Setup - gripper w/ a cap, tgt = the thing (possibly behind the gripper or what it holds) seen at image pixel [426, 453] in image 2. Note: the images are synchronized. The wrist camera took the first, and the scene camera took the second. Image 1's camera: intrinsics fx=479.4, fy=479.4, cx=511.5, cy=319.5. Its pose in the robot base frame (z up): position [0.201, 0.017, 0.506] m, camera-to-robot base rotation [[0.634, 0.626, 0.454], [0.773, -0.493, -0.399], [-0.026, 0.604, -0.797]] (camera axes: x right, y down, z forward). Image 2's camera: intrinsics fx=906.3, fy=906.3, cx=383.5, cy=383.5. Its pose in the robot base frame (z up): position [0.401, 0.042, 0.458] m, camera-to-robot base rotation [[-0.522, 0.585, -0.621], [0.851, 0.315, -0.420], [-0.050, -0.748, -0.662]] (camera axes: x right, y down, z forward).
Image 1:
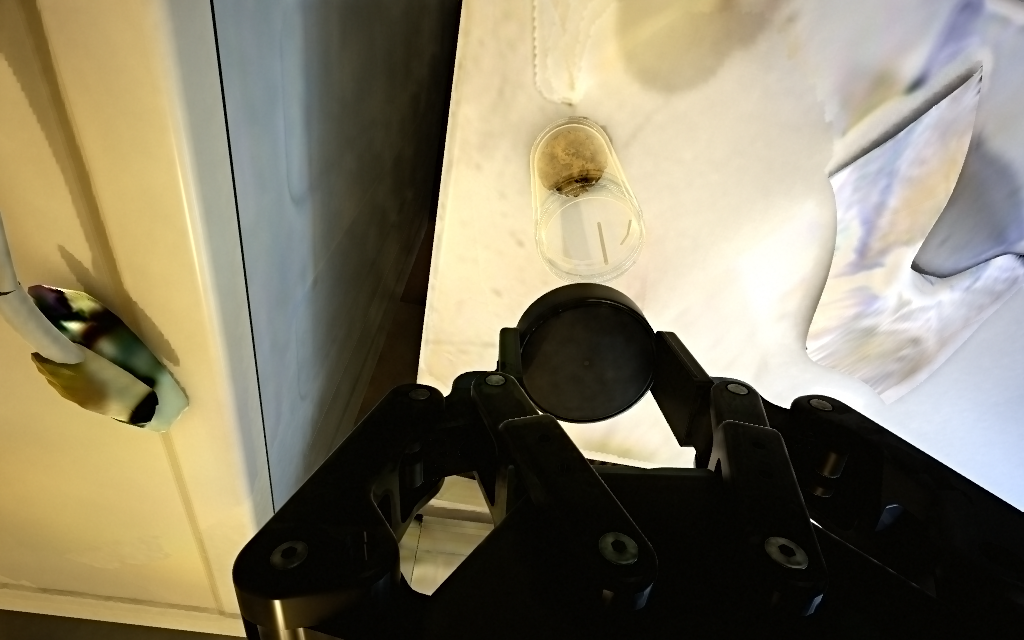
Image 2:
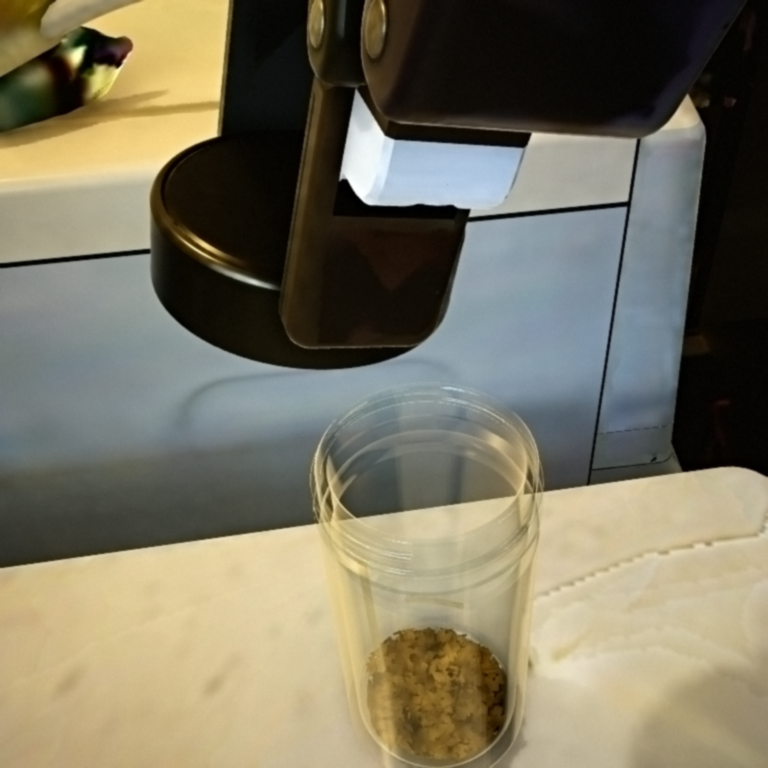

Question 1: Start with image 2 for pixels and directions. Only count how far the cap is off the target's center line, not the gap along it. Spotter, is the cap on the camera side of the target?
No
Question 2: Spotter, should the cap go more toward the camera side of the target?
Yes
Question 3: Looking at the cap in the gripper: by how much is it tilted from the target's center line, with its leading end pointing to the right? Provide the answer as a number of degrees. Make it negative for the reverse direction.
-12
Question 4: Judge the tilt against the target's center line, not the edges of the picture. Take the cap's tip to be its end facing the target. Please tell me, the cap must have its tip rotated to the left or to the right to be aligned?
To the right.
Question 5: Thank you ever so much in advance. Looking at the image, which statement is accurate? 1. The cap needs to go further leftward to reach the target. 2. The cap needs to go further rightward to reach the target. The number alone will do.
2
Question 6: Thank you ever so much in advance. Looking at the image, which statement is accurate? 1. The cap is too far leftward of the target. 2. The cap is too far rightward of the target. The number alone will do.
1
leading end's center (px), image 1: (580, 345)
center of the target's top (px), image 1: (591, 243)
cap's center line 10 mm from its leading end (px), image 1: (584, 359)
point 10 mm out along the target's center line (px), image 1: (594, 255)
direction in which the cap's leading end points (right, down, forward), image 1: [-0.01, -0.43, 0.90]
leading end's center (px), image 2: (303, 274)
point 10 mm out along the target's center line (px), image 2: (425, 417)
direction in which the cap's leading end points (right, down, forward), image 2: [-0.15, 0.76, 0.63]
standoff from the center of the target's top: 43.9 mm
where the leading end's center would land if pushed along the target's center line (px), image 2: (327, 456)
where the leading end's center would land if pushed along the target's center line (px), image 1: (572, 281)
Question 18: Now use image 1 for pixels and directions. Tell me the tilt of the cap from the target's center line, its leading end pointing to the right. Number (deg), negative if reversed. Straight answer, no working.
-5
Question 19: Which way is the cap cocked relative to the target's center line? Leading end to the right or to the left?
left
